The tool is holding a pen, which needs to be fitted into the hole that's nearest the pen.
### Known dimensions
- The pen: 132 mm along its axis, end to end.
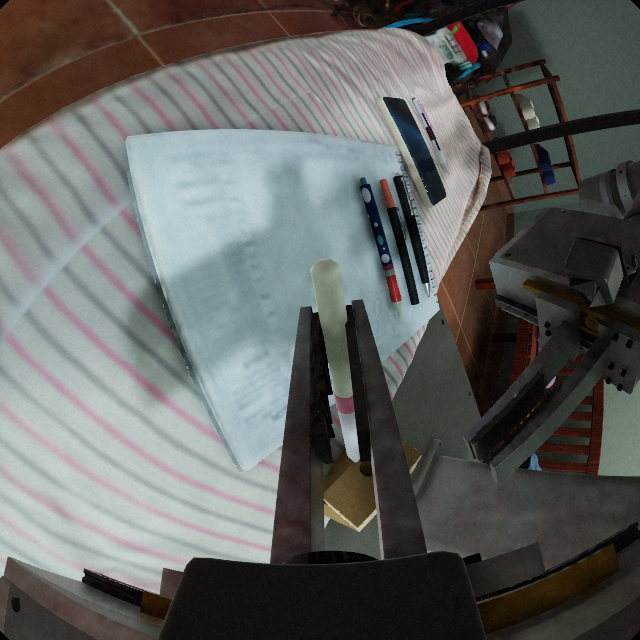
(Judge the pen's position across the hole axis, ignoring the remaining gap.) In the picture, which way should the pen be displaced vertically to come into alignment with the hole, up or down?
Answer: Down
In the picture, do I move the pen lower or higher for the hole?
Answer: Move it lower in the picture.
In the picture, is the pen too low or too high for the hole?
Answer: It's too high in the picture.
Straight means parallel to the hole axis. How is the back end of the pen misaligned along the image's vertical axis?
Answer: Tilted up
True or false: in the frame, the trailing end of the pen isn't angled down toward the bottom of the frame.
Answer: True
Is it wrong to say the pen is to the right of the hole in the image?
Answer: Yes
